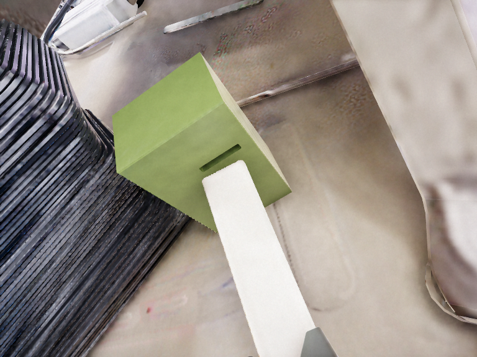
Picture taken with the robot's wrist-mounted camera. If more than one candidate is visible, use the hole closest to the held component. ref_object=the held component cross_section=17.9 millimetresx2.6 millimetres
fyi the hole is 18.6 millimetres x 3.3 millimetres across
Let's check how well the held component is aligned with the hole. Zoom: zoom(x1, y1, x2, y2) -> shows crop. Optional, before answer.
zoom(70, 97, 330, 357)
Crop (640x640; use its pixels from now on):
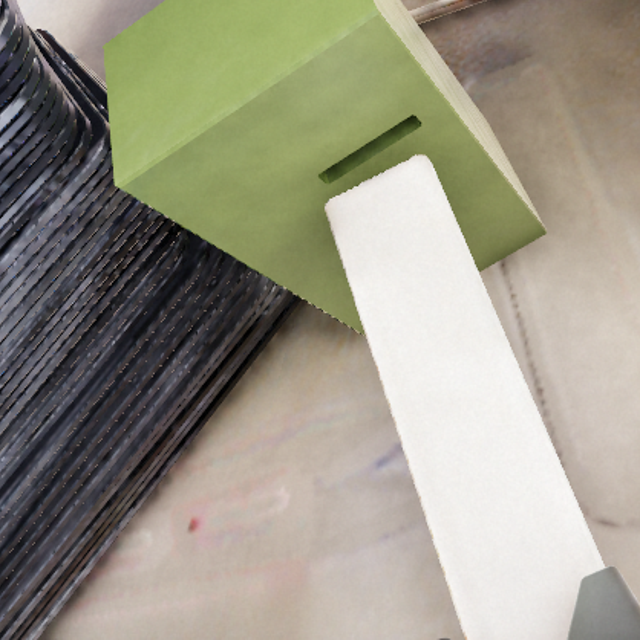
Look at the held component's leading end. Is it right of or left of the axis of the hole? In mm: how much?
Left, 1 mm
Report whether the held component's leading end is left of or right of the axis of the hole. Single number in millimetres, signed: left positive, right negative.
+1
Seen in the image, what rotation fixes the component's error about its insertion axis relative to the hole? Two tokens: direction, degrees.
anticlockwise 5
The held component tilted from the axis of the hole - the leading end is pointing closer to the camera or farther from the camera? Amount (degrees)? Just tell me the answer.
Closer, 8 degrees
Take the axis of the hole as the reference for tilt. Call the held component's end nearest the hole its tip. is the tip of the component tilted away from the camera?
no
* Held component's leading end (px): (375, 179)
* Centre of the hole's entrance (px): (369, 150)
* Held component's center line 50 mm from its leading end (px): (498, 506)
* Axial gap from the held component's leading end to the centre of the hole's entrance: 6 mm
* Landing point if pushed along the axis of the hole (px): (364, 152)
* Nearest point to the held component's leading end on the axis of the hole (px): (380, 177)
